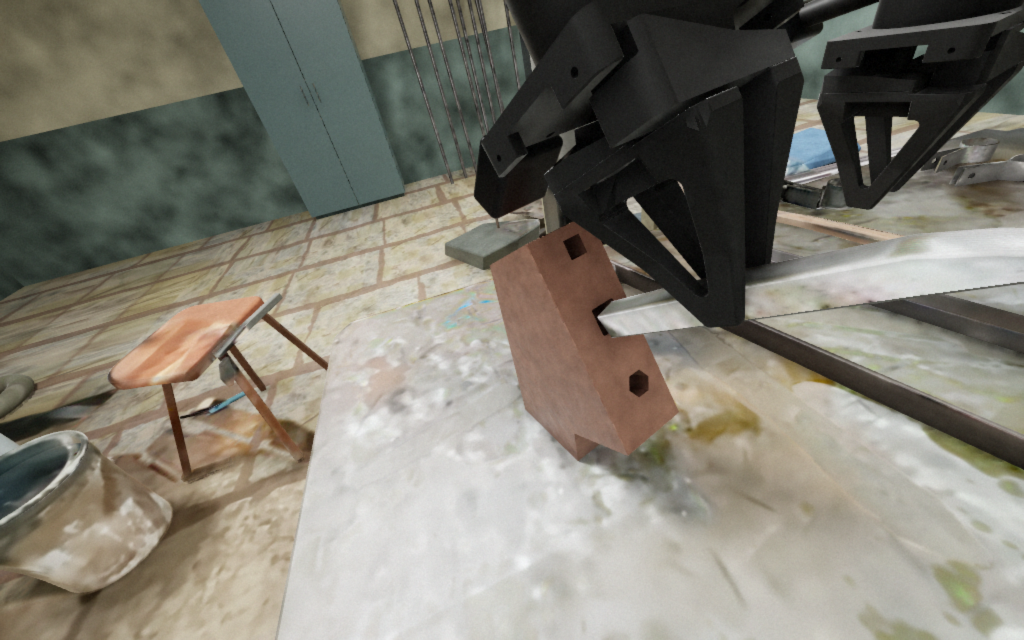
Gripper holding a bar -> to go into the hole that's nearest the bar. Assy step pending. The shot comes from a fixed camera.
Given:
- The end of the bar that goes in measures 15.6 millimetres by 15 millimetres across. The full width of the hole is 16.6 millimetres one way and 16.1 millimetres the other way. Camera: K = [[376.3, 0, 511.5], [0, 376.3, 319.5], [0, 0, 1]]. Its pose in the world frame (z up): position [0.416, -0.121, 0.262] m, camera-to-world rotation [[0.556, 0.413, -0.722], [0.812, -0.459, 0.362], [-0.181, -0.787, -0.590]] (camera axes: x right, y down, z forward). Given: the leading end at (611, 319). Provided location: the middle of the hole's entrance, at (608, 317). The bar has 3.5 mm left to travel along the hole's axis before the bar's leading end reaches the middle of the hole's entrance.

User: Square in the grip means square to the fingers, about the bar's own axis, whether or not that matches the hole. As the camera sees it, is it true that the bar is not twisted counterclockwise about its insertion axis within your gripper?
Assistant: No

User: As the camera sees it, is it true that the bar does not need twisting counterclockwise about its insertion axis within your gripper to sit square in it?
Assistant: Yes

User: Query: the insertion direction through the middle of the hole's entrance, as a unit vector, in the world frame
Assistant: [-0.86, 0.00, -0.52]

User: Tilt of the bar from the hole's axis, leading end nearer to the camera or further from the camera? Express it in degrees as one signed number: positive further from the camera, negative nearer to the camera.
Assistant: -3

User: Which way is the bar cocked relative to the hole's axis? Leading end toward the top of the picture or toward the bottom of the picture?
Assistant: Down

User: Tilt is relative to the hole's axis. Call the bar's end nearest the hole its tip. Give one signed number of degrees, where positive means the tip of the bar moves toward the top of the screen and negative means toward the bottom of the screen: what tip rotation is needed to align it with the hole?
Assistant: 3

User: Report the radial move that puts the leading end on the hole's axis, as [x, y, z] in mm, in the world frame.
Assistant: [-0.7, 1.2, 1.1]

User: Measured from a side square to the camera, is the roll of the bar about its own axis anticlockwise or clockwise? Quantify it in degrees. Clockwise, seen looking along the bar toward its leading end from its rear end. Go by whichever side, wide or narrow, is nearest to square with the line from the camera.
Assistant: 30° anticlockwise

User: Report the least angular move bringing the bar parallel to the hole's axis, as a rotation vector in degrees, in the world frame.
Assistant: [2, 2, -4]

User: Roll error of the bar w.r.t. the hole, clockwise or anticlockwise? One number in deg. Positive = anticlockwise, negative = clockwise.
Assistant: 11

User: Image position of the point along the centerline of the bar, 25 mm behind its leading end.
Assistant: (644, 313)

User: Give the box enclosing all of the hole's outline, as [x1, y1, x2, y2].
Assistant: [591, 297, 623, 336]

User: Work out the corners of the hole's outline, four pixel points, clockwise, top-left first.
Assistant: (591, 310), (612, 297), (623, 323), (603, 336)

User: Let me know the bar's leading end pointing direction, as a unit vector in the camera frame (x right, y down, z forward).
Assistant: [-0.43, 0.12, 0.90]

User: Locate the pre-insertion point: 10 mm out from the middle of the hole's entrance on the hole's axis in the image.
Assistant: (619, 315)

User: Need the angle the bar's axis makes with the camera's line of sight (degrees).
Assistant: 41

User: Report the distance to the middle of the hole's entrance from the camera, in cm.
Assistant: 21.9 cm

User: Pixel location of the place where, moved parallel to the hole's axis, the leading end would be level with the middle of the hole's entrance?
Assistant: (607, 320)

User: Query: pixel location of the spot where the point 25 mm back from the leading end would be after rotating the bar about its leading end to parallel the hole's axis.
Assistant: (642, 316)

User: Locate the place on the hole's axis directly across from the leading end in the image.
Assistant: (611, 316)

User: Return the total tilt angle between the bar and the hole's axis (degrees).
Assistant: 5
